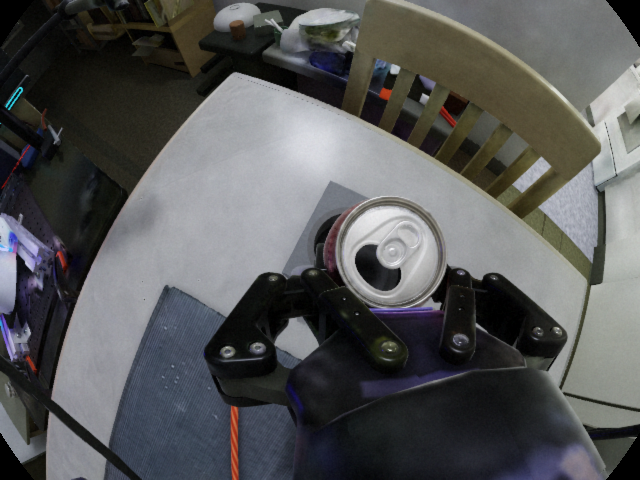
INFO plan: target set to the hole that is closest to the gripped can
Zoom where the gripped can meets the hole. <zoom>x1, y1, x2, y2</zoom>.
<zoom>280, 140, 510, 370</zoom>
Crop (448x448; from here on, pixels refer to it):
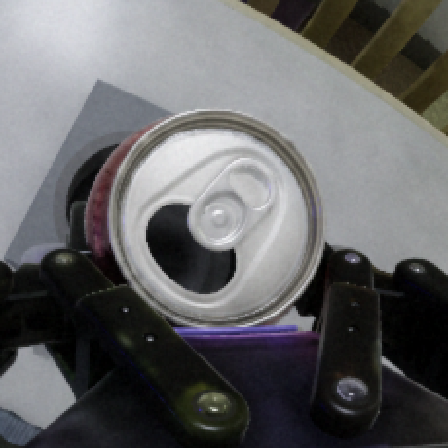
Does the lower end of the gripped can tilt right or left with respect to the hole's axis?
Right
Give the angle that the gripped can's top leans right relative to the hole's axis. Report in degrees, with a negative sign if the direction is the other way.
-4
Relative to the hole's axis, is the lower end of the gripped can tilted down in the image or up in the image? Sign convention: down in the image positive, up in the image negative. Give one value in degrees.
-2
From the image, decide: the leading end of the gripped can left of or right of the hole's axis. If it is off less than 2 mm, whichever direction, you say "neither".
Right
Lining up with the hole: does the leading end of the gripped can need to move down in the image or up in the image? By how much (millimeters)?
24.9 mm up
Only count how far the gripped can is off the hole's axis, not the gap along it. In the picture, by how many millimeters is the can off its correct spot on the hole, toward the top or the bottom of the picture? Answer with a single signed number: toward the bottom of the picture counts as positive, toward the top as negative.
+24.9 mm
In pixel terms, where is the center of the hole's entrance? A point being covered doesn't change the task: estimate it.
[135, 207]
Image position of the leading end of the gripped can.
[160, 257]
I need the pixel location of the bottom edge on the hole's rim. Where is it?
[136, 277]
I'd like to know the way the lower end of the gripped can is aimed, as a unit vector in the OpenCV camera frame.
[0.04, 0.20, 0.98]
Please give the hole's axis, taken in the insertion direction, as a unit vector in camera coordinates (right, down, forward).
[-0.03, 0.23, 0.97]
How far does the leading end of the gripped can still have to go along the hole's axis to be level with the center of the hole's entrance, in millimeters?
Hard to tell from nearly end-on: roughly 0 to 14 mm. A side view would help.
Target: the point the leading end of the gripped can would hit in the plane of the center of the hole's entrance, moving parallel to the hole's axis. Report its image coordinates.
[159, 258]
